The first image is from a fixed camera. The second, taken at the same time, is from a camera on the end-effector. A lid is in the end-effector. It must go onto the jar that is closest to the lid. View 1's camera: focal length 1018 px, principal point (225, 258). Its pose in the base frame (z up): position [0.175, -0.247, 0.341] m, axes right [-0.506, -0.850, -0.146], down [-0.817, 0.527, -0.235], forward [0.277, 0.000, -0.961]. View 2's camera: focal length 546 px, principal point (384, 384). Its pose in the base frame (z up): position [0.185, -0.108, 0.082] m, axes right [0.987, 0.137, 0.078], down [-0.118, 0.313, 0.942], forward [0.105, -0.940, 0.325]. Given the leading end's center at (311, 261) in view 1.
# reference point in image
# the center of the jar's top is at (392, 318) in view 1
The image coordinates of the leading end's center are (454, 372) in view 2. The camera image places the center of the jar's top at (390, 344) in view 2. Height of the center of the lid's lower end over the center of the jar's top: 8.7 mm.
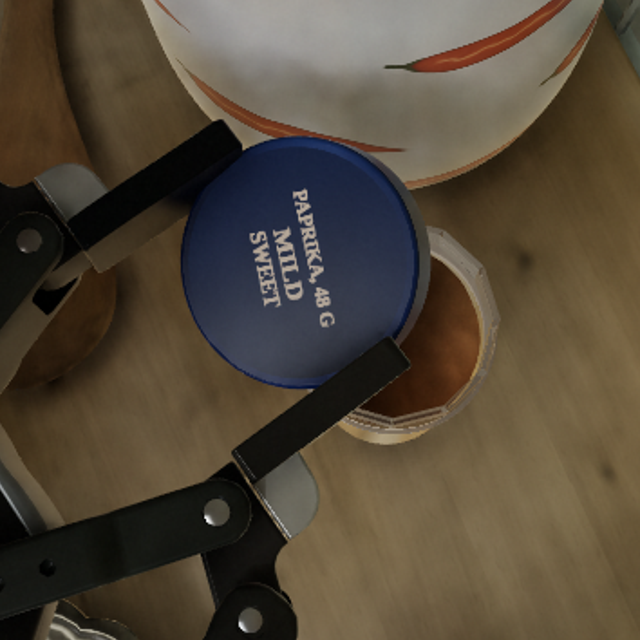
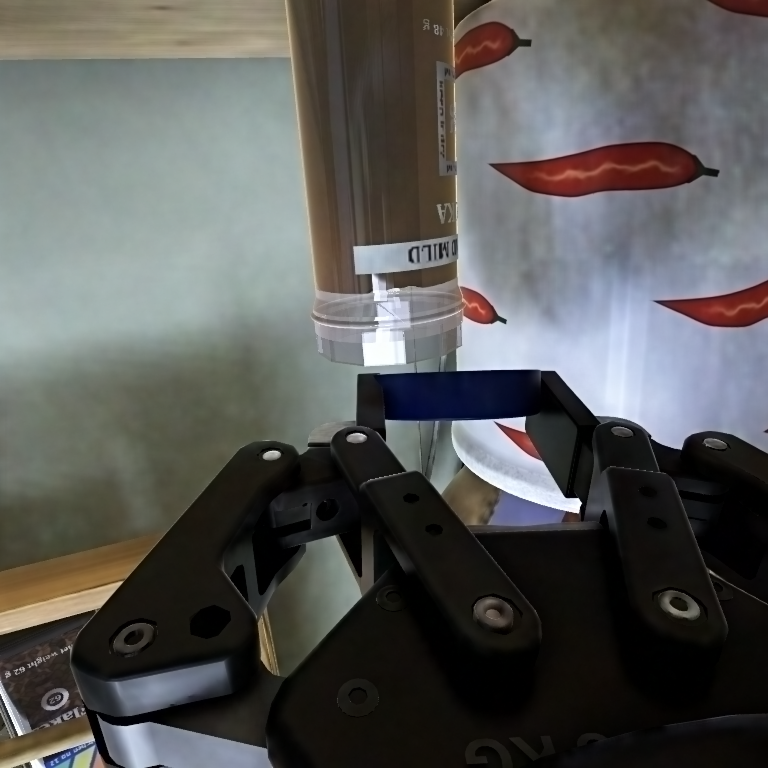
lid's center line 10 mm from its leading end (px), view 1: (296, 262)
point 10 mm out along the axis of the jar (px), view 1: (392, 309)
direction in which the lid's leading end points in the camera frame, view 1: [0.36, -0.02, 0.93]
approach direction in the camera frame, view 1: [0.15, 0.23, 0.96]
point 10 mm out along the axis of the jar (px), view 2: (392, 375)
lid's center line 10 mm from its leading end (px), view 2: (455, 405)
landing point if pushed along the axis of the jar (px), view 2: (453, 344)
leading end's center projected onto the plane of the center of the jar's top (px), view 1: (313, 270)
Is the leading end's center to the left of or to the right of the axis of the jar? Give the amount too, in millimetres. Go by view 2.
right, 19 mm
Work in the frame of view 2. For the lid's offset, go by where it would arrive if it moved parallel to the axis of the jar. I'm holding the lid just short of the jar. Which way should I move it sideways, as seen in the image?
Left.
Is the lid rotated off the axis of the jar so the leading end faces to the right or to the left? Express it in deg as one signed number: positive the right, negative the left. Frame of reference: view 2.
2
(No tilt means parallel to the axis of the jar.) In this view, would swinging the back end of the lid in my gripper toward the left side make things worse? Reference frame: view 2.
Yes
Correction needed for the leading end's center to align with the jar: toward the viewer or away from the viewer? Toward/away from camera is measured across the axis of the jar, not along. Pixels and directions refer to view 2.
away
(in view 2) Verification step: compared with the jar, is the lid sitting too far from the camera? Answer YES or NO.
NO
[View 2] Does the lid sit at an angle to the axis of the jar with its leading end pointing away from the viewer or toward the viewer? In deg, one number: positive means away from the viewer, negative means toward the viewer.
19
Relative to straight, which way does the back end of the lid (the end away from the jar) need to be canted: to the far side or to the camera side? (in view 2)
Far side
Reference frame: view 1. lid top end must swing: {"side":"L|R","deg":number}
{"side":"R","deg":13}
